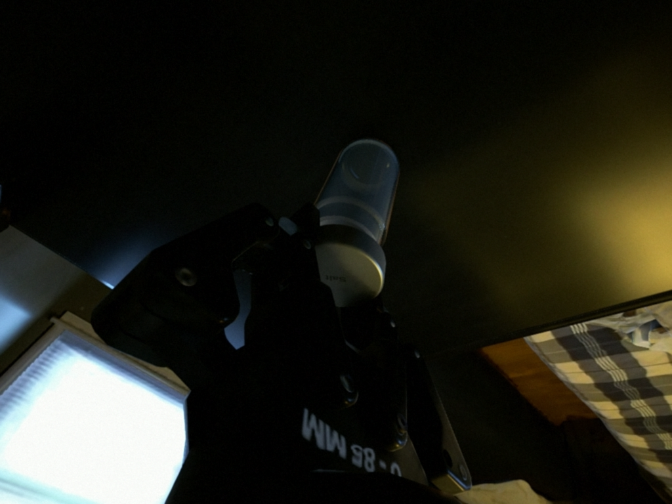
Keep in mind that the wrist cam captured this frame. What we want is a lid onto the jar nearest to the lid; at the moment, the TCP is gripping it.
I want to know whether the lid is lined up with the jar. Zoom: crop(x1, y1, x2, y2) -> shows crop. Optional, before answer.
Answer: crop(270, 200, 420, 350)
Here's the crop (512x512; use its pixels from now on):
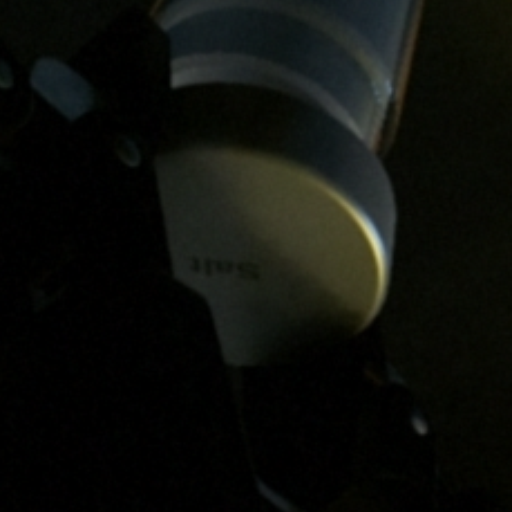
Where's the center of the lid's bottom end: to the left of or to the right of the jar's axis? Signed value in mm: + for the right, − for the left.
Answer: 2
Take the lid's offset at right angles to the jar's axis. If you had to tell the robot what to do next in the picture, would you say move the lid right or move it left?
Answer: I'd say move it left.
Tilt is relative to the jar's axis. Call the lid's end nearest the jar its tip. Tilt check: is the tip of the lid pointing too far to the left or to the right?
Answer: left
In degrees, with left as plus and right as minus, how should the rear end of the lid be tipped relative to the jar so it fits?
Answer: +3°
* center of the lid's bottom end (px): [241, 201]
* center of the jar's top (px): [257, 111]
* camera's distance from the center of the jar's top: 17.9 cm
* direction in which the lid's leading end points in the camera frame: [0.18, -0.67, 0.72]
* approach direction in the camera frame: [0.24, -0.67, 0.71]
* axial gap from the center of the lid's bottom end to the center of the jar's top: 20 mm
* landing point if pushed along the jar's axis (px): [270, 115]
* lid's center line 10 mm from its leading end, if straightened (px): [225, 250]
